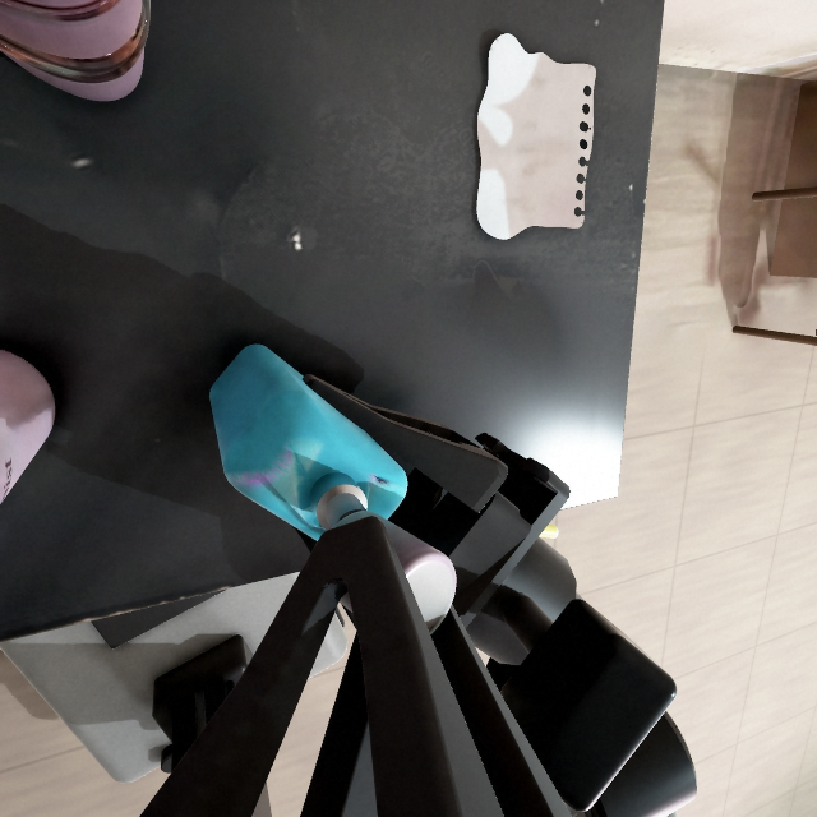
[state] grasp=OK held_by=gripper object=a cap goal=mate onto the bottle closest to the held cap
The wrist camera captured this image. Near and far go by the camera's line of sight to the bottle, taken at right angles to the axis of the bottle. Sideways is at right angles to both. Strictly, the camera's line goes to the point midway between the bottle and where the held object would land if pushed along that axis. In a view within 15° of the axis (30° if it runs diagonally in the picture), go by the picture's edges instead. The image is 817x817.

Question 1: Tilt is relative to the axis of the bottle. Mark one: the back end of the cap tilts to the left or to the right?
right
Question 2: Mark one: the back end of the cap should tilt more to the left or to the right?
left
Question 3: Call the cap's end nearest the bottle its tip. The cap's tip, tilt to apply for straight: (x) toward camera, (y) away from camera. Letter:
y
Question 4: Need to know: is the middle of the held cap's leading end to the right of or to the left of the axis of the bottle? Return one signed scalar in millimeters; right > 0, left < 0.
-3.0
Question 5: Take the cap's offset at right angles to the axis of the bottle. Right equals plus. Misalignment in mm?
-3.0 mm
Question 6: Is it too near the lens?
No
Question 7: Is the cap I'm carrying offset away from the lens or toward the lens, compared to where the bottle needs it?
It's offset away from the lens.
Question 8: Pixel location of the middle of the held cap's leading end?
x=354, y=552
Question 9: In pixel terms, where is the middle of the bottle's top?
x=354, y=528
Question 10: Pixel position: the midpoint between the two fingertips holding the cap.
x=378, y=546
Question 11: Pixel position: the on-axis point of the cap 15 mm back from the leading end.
x=394, y=581
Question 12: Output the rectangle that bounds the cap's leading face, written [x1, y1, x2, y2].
[316, 510, 389, 594]
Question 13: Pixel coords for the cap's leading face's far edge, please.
x=369, y=581
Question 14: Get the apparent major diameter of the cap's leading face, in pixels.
92
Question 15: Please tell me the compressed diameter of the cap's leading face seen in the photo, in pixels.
62
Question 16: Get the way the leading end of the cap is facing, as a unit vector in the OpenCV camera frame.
[-0.65, -0.22, 0.73]
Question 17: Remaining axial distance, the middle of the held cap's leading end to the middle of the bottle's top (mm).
6.6 mm
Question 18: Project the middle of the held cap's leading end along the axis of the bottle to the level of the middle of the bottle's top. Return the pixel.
x=347, y=539
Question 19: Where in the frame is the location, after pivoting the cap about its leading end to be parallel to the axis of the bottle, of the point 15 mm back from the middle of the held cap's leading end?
x=374, y=587
